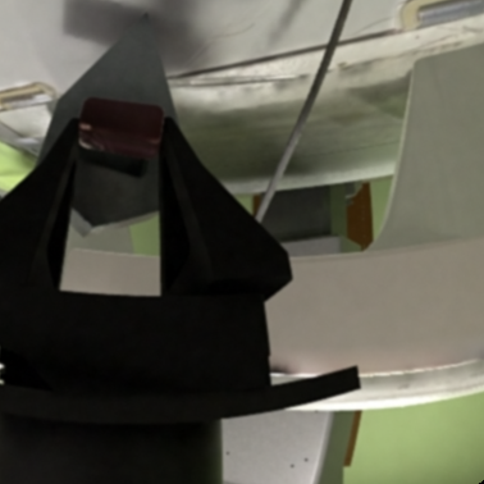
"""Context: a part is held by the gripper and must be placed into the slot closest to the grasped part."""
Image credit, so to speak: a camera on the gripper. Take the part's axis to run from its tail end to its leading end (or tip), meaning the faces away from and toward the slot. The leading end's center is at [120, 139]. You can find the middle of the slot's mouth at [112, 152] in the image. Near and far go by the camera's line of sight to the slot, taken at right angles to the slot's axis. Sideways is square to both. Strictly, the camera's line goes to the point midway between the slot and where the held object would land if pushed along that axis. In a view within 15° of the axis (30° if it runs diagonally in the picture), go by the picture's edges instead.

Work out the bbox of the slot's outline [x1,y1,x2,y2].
[70, 126, 152, 179]
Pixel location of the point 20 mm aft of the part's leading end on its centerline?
[115, 118]
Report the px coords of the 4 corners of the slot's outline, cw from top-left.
[80, 126], [152, 146], [145, 179], [70, 158]
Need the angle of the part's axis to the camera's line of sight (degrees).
23 deg
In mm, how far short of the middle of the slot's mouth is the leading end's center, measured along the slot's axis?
16.4 mm
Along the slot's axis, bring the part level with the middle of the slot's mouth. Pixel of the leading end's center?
[112, 152]
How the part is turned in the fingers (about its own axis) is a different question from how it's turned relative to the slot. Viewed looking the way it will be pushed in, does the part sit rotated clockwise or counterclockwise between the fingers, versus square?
clockwise
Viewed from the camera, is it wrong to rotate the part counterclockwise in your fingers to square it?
No
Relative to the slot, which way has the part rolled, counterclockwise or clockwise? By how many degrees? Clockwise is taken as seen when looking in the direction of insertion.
Counterclockwise, 1 deg
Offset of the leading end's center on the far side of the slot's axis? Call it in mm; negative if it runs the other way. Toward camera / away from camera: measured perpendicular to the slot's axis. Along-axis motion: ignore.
+0.4
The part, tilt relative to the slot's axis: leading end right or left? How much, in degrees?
Right, 15 deg
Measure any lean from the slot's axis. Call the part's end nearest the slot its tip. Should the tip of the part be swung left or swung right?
It should be swung left.
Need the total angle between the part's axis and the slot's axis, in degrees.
16 deg
